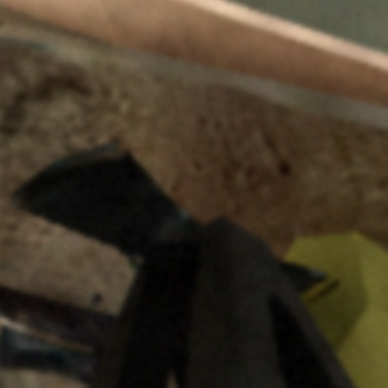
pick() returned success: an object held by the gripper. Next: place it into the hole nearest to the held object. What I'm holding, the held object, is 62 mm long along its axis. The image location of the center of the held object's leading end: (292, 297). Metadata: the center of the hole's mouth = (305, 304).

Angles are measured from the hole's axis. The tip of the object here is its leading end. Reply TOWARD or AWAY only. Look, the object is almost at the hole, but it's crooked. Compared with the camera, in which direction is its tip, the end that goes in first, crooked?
AWAY

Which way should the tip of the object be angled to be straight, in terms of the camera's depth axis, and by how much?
Toward the camera, 16°

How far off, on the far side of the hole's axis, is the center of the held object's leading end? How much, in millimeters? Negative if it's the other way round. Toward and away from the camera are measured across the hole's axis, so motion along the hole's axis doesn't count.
0

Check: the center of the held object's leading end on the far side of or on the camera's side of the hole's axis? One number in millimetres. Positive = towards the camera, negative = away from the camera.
0

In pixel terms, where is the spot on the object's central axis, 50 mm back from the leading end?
(112, 201)

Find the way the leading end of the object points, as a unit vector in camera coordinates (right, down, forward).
[0.56, 0.43, 0.71]

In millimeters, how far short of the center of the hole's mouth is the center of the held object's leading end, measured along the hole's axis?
3 mm

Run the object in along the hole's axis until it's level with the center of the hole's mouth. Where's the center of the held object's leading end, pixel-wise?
(304, 303)

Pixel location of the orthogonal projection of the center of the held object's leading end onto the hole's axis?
(293, 298)

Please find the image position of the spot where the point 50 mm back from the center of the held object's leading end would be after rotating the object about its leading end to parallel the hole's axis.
(76, 184)
